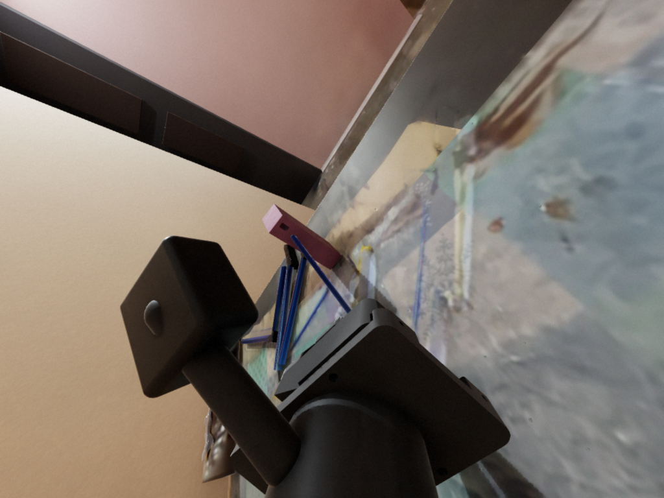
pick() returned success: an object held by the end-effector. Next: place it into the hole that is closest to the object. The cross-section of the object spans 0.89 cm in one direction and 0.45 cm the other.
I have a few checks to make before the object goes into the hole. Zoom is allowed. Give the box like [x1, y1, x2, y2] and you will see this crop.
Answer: [240, 190, 340, 290]
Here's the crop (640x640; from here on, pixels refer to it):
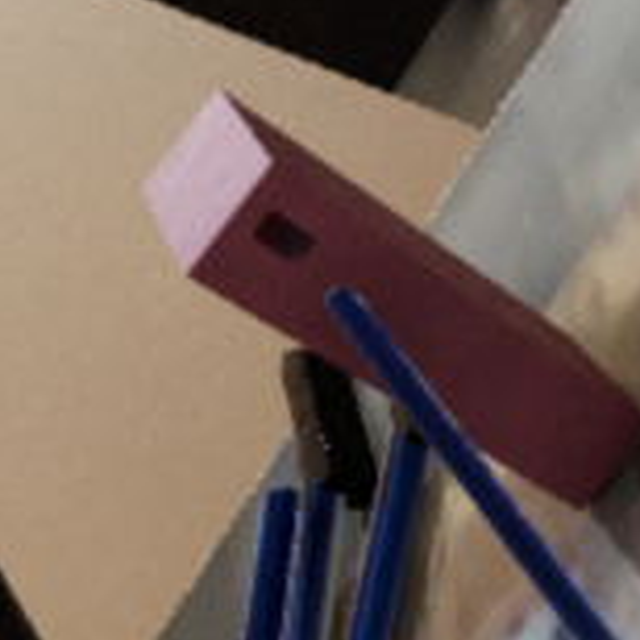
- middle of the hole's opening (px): (284, 238)
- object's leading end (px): (344, 301)
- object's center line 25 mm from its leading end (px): (423, 406)
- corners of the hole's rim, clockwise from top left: (271, 208), (318, 240), (297, 266), (249, 236)
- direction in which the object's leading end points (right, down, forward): [-0.57, -0.69, 0.45]
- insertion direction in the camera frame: [-0.41, -0.45, 0.79]
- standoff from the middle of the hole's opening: 14.7 mm
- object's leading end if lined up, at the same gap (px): (306, 271)
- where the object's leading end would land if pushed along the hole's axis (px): (320, 267)
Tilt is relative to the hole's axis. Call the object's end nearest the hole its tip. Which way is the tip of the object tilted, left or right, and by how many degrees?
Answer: Left, 13 degrees
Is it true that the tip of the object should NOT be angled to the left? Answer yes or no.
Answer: yes
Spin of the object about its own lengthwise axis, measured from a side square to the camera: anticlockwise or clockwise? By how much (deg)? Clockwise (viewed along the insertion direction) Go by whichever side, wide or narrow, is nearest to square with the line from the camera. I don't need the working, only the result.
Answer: 7° anticlockwise
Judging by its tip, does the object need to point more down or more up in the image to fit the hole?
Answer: down
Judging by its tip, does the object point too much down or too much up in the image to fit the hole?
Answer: up
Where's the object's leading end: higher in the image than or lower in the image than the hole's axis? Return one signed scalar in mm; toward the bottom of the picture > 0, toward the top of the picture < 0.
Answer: 6.6
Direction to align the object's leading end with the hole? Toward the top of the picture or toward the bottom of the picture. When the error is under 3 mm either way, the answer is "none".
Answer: up
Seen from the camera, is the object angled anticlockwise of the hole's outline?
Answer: No
